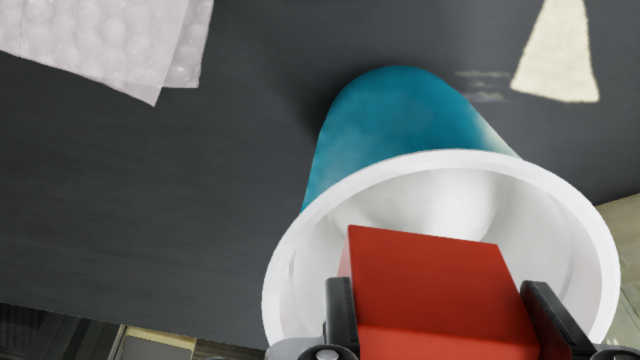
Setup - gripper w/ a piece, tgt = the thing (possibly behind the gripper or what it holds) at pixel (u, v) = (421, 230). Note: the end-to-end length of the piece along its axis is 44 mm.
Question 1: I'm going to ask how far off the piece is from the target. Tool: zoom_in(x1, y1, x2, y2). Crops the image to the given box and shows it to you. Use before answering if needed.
zoom_in(280, 60, 580, 360)
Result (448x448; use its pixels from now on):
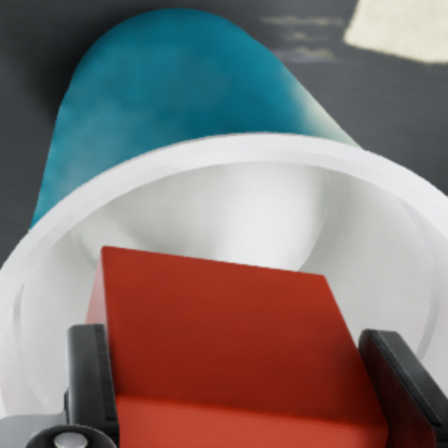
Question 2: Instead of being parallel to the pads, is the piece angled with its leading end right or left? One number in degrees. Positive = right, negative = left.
-1
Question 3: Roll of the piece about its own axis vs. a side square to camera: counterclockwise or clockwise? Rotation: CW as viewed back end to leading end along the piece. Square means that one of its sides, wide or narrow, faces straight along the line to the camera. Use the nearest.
Clockwise
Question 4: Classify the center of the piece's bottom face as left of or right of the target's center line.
Left
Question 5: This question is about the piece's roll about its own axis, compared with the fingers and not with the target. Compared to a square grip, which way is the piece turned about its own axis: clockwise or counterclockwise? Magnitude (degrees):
Clockwise, 7°
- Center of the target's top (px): [211, 255]
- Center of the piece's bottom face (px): [189, 350]
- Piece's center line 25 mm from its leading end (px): [206, 436]
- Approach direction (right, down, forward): [-0.01, -0.48, 0.88]
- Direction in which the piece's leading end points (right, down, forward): [-0.01, -0.46, 0.89]
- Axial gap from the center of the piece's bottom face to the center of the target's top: 32 mm
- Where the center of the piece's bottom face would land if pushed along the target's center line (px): [172, 262]
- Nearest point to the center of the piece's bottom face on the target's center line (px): [233, 342]
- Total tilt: 1°
